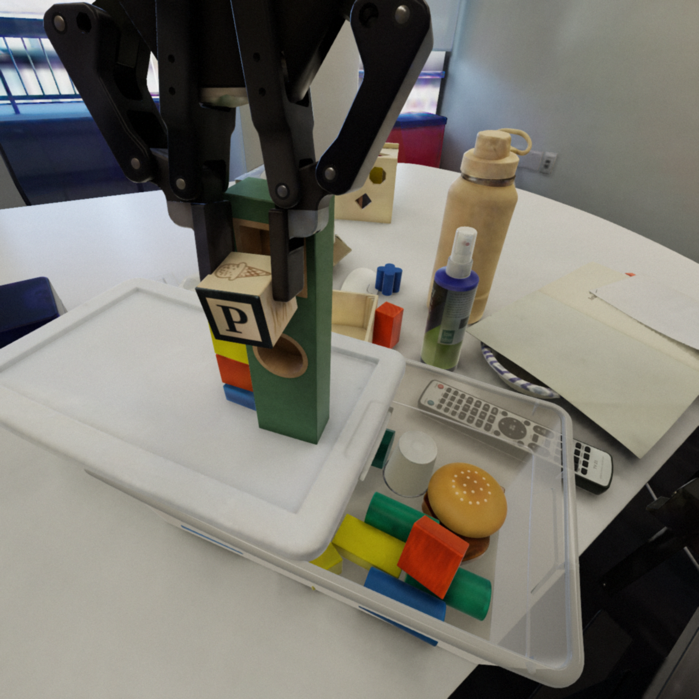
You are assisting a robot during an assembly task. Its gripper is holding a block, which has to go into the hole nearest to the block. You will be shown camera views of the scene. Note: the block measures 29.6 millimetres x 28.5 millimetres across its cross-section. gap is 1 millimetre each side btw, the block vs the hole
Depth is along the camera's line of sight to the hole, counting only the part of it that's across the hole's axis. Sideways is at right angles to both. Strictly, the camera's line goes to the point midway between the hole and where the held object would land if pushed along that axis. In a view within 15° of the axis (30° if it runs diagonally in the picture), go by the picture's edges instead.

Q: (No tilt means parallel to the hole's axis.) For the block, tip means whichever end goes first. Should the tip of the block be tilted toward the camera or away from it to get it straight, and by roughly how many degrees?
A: Away from the camera, 3°
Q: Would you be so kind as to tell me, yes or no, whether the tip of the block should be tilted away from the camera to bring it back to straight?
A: Yes
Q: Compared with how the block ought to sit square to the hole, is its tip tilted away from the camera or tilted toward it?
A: Toward it
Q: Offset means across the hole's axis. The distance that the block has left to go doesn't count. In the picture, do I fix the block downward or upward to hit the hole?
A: Fix it upward in the picture.
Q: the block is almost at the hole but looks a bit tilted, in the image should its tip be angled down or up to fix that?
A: its tip should be angled down.
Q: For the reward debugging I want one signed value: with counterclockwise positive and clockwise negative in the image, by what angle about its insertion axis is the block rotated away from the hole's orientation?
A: 5°
